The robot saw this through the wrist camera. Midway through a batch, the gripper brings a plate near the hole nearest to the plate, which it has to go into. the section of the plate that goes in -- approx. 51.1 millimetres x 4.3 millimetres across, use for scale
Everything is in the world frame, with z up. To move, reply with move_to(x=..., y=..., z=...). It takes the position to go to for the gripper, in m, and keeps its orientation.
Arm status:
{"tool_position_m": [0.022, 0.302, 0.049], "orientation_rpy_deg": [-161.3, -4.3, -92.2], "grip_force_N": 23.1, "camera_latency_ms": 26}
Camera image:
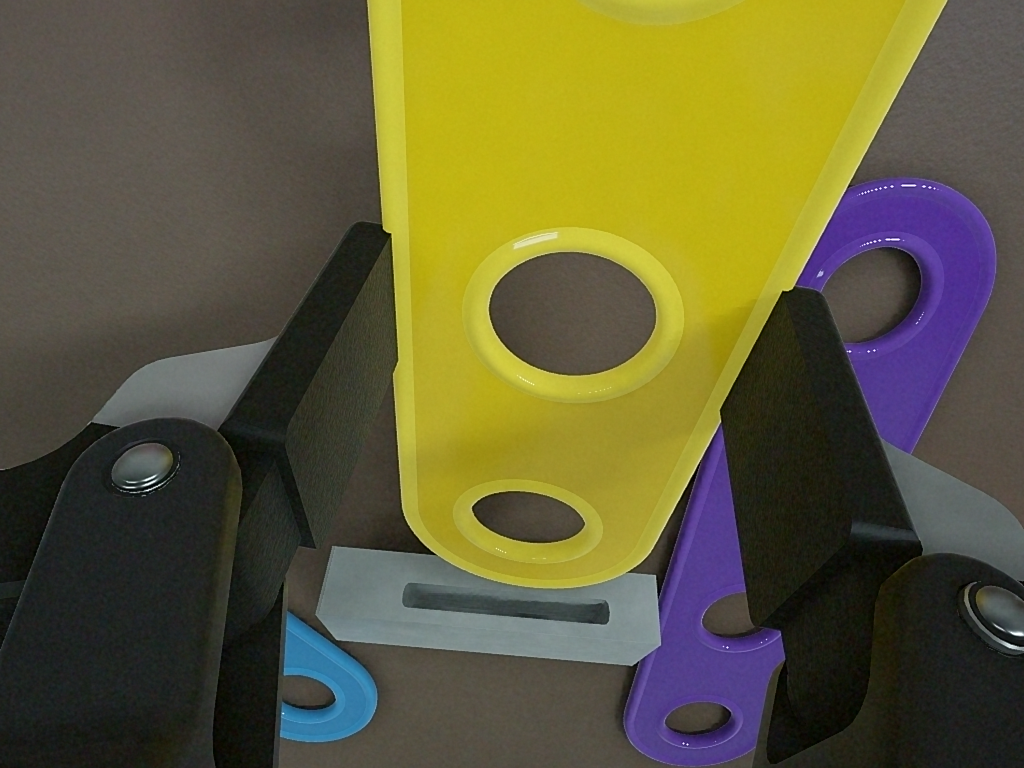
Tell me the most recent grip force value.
23.1 N
